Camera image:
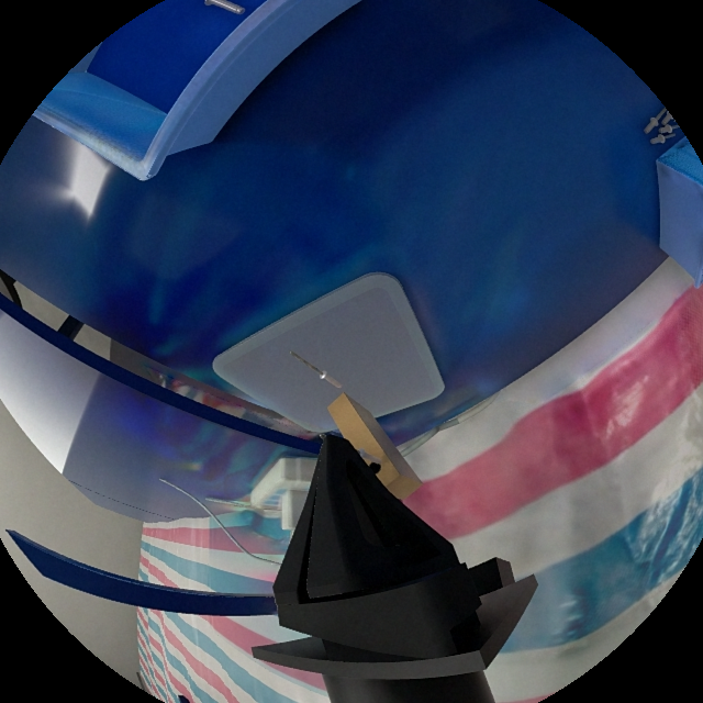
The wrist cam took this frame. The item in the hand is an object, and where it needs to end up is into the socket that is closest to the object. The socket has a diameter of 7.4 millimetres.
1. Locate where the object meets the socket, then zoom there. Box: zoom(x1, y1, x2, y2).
zoom(330, 400, 440, 510)
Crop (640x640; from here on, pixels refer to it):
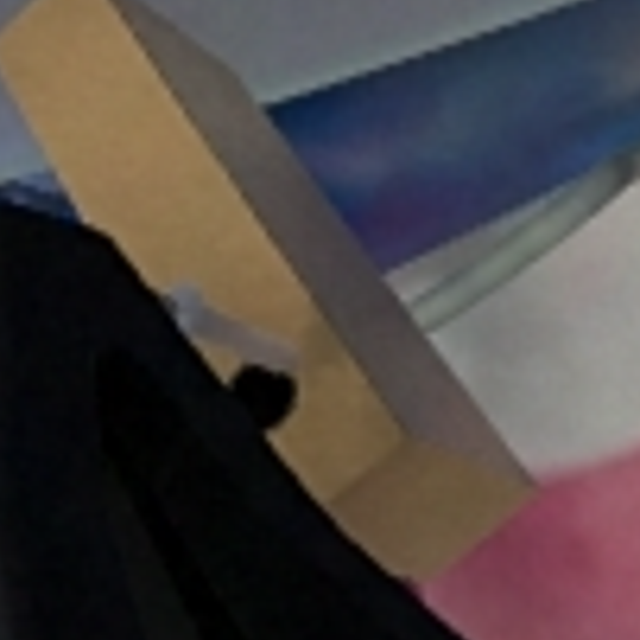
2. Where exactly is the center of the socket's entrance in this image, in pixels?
[260, 395]
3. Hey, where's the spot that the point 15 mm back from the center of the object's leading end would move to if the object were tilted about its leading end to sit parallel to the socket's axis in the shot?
[220, 327]
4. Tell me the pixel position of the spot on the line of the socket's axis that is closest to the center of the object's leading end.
[250, 391]
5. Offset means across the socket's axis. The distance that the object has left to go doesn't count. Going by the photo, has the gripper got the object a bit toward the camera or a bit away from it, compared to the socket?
A bit toward the camera, 3 mm.
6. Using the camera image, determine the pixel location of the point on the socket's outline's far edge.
[233, 383]
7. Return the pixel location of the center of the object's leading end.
[294, 363]
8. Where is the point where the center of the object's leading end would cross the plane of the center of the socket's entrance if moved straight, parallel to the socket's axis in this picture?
[304, 367]
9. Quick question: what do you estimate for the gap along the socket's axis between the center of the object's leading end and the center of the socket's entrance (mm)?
2 mm
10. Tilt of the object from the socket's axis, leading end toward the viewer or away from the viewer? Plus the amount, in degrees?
toward, 11.8°
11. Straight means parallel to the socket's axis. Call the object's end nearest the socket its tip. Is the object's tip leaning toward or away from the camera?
It's leaning toward the camera.
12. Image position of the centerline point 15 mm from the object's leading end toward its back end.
[196, 320]
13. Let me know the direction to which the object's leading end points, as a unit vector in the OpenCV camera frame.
[0.69, 0.52, 0.50]
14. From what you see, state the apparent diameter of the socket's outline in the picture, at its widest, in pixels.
70 px
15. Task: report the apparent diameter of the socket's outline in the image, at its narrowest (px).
59 px
